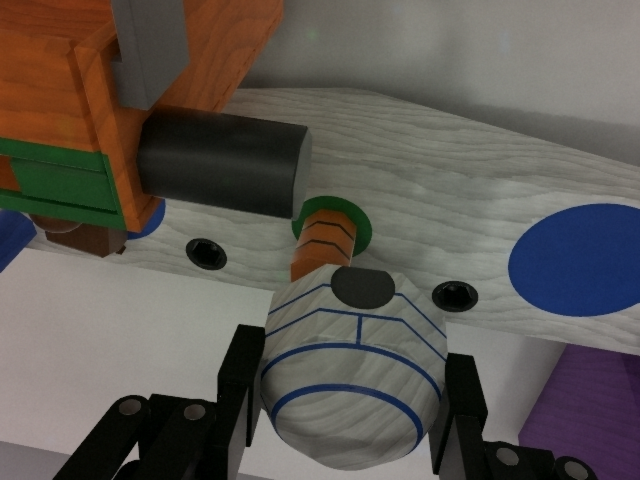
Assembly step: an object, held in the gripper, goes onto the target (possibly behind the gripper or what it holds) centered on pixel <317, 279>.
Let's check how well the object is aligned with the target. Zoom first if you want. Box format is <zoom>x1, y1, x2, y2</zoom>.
<zoom>200, 110, 570, 480</zoom>
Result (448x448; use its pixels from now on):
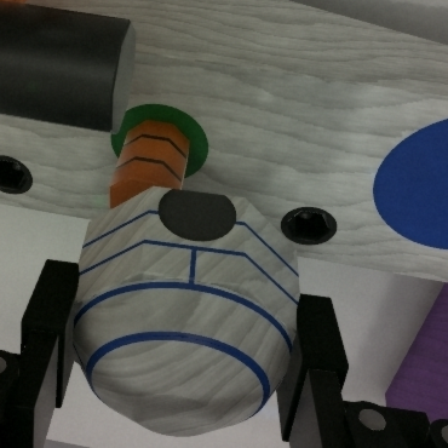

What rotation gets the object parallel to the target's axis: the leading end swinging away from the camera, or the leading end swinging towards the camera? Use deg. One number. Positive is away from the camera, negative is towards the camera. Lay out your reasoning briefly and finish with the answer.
Leading end at [187, 261]
30 mm back along its center line: [174, 411]
If it were straight, that would be at [161, 408]
The difference has a component of 0.3 px away from the camera
At about 3.24 px/mm, that's 0.3 / 3.24 = 0.1 mm
Its tail end leans asin(0.1 / 30) = 0° that way
Final answer: 0

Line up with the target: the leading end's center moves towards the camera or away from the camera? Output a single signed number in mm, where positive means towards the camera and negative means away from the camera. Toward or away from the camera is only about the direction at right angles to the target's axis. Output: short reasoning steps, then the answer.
Leading end at [187, 261], target at [142, 205]
Gap along the axis ≈ 17.3 mm
Pushed straight on, it lands at [198, 199]
Its miss has a component of 18.0 px towards the camera
Scale that way ≈ 3.32 px/mm
Offset = 18.0 / 3.32 = 5.4 mm
Final answer: -5.4

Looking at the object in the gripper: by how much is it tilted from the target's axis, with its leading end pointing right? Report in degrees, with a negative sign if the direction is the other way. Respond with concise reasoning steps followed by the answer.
Leading end at [187, 261]
30 mm back along its center line: [174, 411]
If it were straight, that would be at [161, 408]
The difference has a component of 13.0 px right
At about 6.48 px/mm, that's 13.0 / 6.48 = 2.0 mm
Its tail end leans asin(2.0 / 30) = 4° that way, so its leading end points left
Final answer: -4

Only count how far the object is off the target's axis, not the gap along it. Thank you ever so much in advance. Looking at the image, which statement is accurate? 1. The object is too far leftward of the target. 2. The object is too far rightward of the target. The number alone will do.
2
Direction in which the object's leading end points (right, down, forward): [0.12, -0.65, 0.75]
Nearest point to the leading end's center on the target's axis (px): [125, 266]
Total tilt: 4°
